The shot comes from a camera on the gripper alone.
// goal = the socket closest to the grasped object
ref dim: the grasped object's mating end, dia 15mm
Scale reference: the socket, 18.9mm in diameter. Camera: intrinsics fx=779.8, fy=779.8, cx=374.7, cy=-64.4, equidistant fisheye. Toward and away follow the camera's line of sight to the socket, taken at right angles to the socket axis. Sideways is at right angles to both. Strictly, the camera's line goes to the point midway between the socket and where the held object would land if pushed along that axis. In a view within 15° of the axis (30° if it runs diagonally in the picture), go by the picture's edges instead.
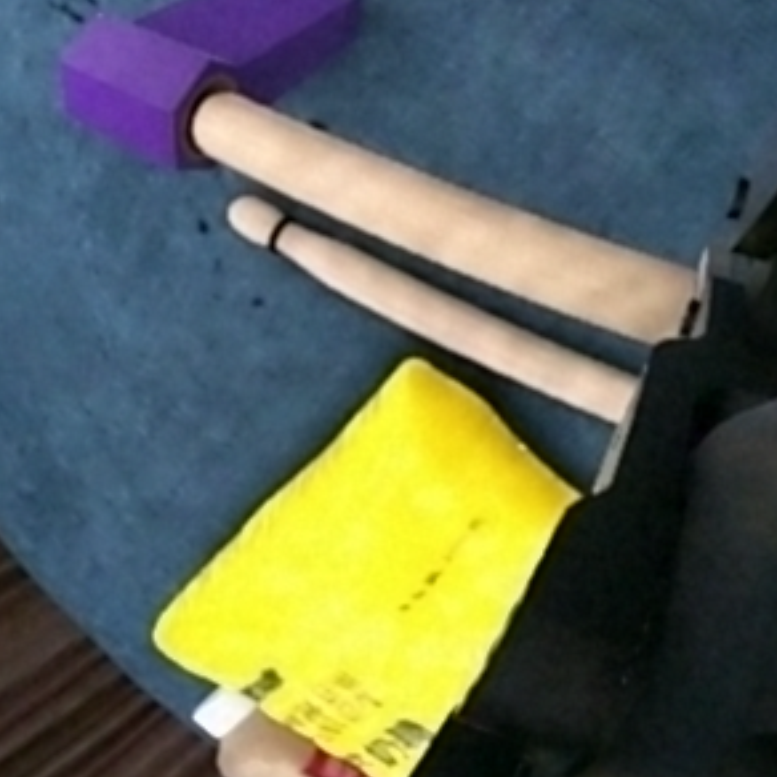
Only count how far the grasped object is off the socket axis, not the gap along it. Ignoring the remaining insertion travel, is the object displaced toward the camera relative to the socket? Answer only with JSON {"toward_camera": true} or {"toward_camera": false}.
{"toward_camera": true}

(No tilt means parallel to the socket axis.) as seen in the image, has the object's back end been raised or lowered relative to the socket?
it's been lowered.

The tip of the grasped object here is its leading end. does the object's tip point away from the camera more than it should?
yes
